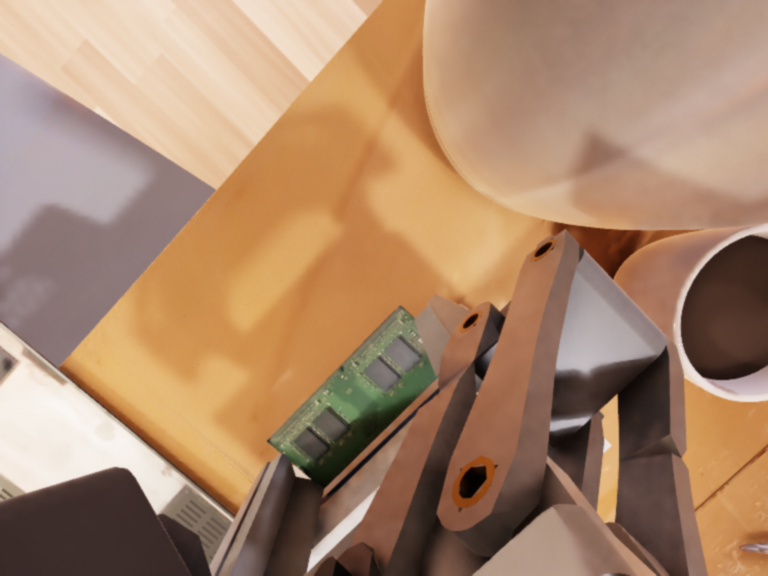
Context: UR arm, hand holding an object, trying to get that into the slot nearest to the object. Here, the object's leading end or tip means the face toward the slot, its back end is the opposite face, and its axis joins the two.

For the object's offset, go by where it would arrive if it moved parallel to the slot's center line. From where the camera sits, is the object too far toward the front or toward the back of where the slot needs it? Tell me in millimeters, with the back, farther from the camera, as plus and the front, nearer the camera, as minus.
+2.4 mm

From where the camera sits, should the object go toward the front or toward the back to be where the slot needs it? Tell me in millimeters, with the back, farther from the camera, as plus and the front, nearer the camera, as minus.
-2.4 mm
